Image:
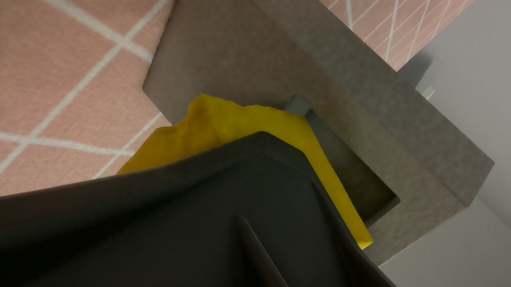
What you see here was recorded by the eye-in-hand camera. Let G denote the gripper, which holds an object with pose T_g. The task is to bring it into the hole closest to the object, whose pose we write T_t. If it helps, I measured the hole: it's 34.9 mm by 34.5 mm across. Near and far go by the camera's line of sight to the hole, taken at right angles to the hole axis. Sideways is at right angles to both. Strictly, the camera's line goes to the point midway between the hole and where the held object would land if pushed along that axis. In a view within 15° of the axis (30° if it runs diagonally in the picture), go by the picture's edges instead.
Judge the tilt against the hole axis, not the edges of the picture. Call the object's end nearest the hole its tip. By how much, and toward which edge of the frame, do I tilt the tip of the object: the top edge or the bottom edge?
23° toward the top edge
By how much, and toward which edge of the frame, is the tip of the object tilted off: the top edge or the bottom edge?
23° toward the bottom edge
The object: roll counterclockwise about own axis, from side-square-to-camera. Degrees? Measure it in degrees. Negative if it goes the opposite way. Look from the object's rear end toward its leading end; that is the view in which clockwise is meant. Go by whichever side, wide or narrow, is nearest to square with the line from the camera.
32
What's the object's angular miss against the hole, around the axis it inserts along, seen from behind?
4 degrees clockwise
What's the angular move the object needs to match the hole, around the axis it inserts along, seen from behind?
4 degrees counterclockwise
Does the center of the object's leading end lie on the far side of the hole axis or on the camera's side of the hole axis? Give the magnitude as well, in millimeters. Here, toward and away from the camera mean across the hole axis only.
Far side, 1.9 mm
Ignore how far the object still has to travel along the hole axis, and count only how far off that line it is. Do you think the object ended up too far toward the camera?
No
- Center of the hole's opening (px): (307, 185)
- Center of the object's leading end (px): (286, 212)
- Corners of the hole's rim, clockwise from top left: (295, 92), (402, 200), (318, 267), (236, 174)
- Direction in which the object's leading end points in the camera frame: [0.67, 0.14, 0.73]
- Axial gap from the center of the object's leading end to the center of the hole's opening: 10.0 mm
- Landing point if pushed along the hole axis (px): (308, 195)
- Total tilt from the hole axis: 27 deg
